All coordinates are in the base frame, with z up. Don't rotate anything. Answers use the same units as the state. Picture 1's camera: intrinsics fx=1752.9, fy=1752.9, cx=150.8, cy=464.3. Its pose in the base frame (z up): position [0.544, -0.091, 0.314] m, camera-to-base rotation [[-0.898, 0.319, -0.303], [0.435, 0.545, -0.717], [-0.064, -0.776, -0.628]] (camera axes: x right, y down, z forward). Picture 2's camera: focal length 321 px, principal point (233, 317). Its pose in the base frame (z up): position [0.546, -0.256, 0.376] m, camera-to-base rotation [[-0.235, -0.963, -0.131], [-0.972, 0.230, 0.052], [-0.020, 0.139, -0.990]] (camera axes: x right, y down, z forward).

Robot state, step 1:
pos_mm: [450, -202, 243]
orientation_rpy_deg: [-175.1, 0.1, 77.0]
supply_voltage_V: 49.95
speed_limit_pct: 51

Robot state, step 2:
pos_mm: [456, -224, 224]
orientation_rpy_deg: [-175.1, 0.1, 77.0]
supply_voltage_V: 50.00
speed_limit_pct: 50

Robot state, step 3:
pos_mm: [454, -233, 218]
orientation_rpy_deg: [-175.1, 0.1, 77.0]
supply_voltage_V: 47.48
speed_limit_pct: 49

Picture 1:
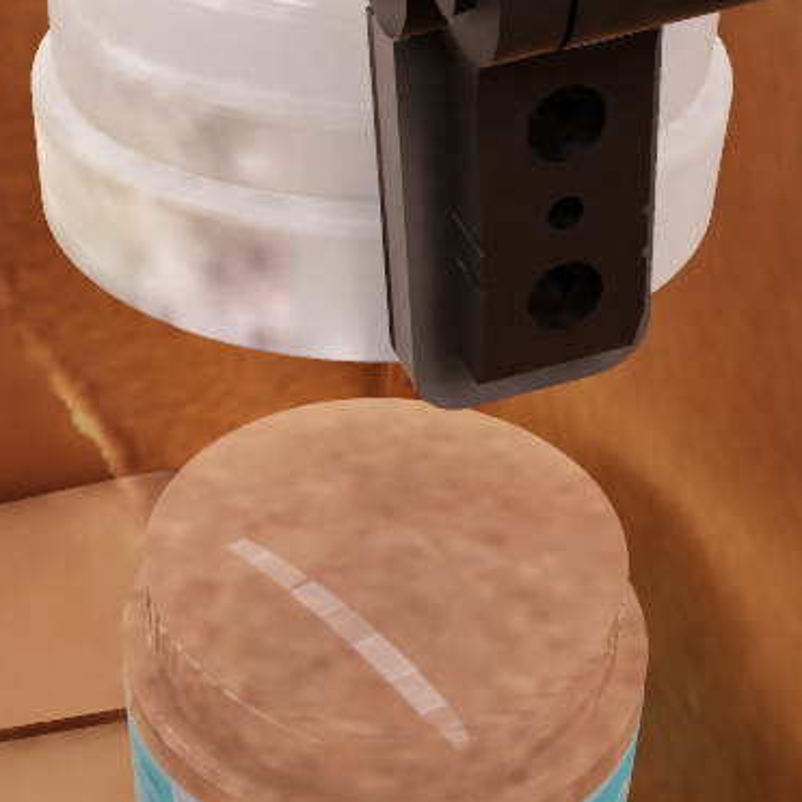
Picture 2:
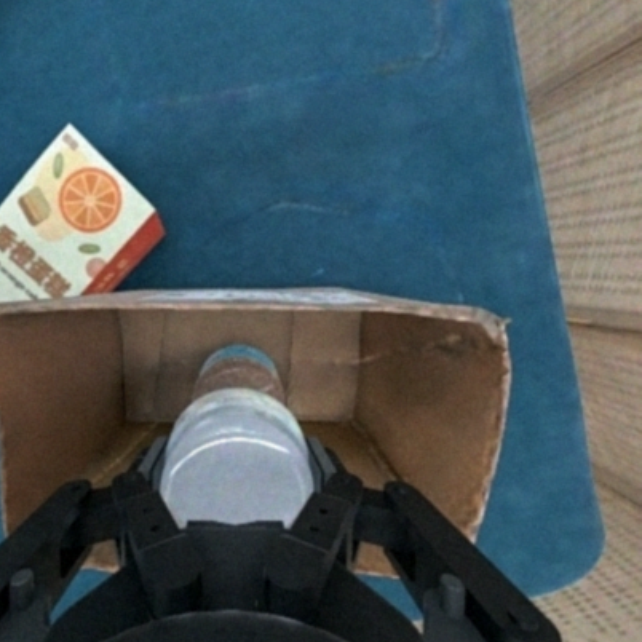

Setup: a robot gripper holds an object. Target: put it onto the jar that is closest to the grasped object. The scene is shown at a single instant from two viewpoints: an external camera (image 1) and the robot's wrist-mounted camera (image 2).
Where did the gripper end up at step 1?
[450, -202, 243]
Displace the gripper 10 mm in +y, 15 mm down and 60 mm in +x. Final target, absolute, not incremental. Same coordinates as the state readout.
[514, -223, 203]
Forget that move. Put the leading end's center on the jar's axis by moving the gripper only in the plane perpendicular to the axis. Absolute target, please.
[451, -233, 218]
